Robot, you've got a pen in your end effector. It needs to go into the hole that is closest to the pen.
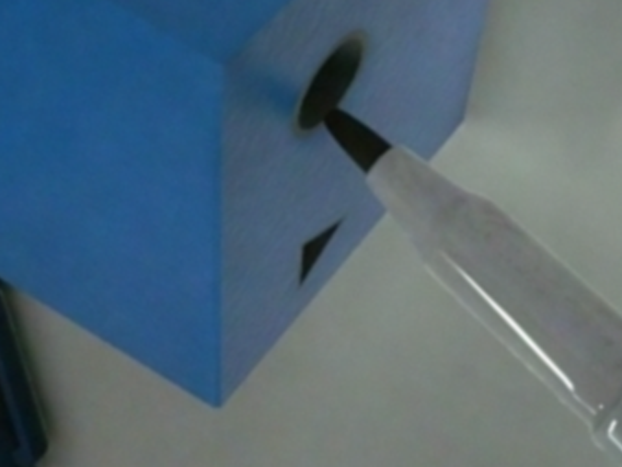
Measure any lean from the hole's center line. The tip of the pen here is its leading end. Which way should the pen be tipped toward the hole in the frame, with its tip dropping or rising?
dropping

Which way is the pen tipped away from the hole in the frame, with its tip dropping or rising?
rising

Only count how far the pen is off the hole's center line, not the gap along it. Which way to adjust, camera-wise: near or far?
Near.

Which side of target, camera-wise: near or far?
Far.

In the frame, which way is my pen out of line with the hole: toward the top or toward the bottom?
bottom
